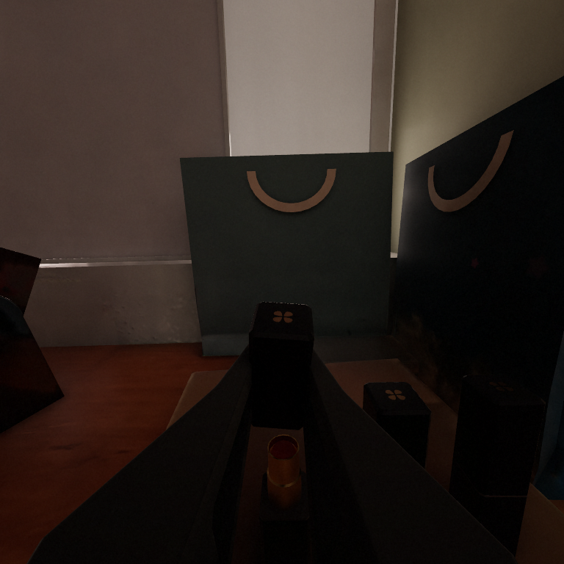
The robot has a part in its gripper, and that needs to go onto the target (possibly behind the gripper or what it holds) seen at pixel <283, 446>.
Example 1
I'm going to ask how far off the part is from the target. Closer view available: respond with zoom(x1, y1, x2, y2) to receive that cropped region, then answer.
zoom(130, 280, 360, 510)
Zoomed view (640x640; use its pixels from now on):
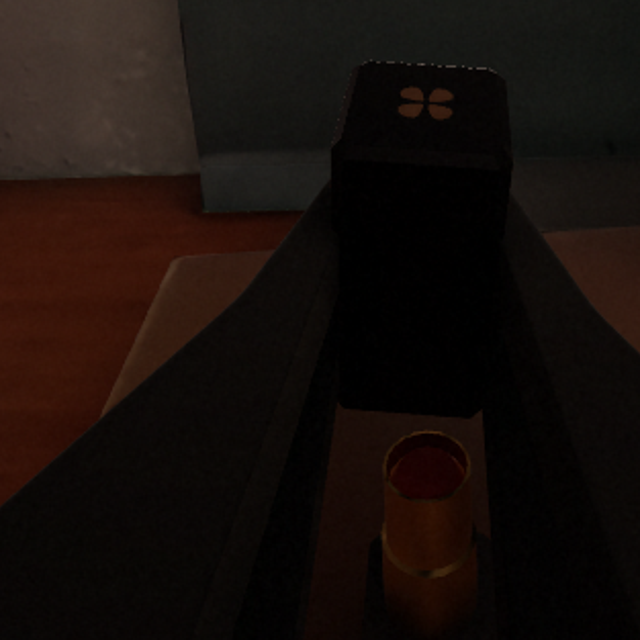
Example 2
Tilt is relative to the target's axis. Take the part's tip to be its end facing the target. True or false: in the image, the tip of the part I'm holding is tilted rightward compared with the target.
False
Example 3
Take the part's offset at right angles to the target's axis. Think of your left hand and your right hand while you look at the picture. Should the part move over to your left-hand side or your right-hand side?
It should move over to the right-hand side.
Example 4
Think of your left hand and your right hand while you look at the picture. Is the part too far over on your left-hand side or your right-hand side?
It's too far over on the left-hand side.
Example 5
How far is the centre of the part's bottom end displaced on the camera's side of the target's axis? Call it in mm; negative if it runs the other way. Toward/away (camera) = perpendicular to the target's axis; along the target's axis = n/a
-3.3
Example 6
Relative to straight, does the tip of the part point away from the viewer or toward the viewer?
away
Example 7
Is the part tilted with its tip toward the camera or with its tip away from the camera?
It's tilted 15° with its tip away from the camera.
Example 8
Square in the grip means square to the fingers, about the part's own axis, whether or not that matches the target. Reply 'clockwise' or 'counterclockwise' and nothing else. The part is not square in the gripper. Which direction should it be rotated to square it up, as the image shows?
counterclockwise
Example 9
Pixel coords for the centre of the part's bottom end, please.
[411, 348]
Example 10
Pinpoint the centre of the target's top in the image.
[426, 464]
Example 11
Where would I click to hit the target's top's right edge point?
[470, 462]
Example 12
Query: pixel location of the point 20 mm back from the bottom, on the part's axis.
[417, 248]
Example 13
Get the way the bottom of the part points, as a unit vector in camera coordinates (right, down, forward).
[-0.05, 0.89, 0.44]
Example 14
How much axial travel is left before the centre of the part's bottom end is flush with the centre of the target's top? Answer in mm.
17.3 mm
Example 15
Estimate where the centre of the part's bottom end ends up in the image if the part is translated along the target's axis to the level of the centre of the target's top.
[415, 447]
